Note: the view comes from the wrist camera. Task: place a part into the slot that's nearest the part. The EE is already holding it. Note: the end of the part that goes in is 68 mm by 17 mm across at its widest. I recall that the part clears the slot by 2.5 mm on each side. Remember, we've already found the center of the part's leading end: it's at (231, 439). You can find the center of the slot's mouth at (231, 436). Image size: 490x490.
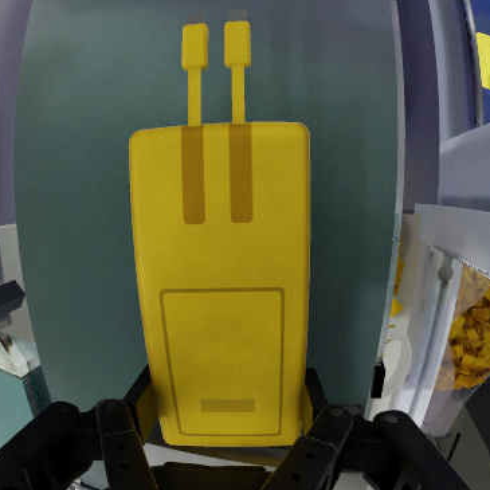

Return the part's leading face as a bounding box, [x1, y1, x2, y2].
[166, 428, 298, 447]
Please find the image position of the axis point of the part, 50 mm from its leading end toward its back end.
(226, 353)
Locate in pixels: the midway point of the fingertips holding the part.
(231, 379)
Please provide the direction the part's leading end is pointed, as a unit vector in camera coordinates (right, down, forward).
[0.02, 0.96, 0.28]
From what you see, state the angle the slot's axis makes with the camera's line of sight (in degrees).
48°
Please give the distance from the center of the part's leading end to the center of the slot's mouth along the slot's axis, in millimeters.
1.4 mm
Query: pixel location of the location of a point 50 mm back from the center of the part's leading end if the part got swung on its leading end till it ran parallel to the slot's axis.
(227, 353)
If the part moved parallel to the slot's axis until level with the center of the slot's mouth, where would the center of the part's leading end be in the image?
(231, 441)
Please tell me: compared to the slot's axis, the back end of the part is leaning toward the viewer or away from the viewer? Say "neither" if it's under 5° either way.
neither
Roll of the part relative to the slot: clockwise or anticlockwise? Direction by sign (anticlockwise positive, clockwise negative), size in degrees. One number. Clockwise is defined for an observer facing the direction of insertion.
12
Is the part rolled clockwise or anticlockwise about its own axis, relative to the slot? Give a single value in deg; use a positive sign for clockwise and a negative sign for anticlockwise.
-12
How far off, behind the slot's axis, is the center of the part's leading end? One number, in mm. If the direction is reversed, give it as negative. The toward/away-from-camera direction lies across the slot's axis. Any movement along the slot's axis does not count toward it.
-3.7
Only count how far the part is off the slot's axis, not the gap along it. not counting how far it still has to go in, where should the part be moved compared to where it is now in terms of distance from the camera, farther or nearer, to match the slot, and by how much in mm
farther, 3.7 mm
